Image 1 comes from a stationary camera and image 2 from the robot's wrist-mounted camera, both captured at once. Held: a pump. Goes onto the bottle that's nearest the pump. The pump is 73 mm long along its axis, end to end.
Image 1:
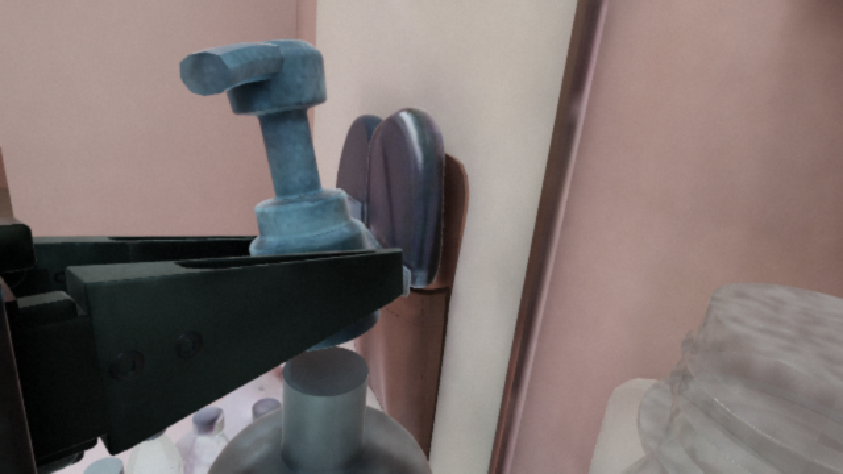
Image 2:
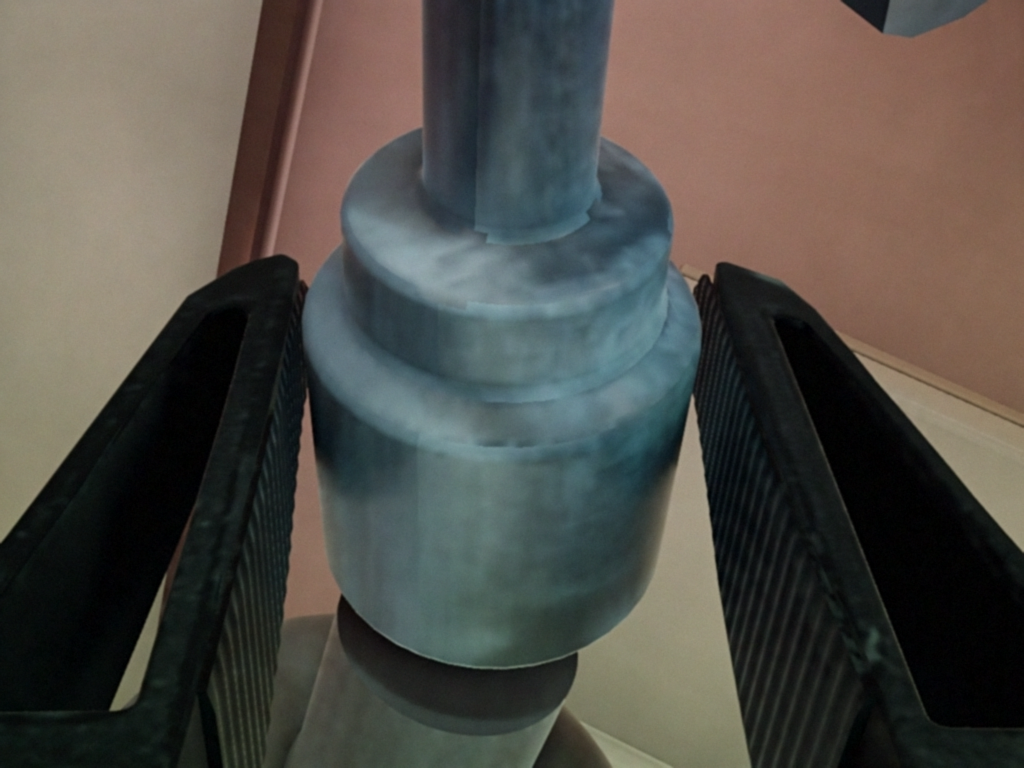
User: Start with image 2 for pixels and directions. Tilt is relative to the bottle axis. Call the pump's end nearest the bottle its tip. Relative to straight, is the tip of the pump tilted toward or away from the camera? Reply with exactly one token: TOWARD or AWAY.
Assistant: AWAY
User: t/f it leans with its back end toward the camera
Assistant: true
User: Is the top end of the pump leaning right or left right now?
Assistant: Left
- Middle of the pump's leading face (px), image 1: x=326, y=325
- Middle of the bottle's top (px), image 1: x=326, y=369
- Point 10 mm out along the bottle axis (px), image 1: x=327, y=338
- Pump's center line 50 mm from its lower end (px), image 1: x=288, y=139
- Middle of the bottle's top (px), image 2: x=460, y=629
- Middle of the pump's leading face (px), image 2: x=492, y=528
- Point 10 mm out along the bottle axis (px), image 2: x=487, y=559
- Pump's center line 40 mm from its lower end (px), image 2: x=511, y=142
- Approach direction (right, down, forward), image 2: [-0.27, 0.76, 0.59]
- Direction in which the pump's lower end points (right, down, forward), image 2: [-0.04, 0.72, 0.70]
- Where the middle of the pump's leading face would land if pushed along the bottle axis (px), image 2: x=454, y=628
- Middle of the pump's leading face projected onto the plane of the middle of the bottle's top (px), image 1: x=325, y=368
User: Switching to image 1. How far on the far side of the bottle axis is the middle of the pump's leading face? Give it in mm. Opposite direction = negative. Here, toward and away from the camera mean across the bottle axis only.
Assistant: 0.5
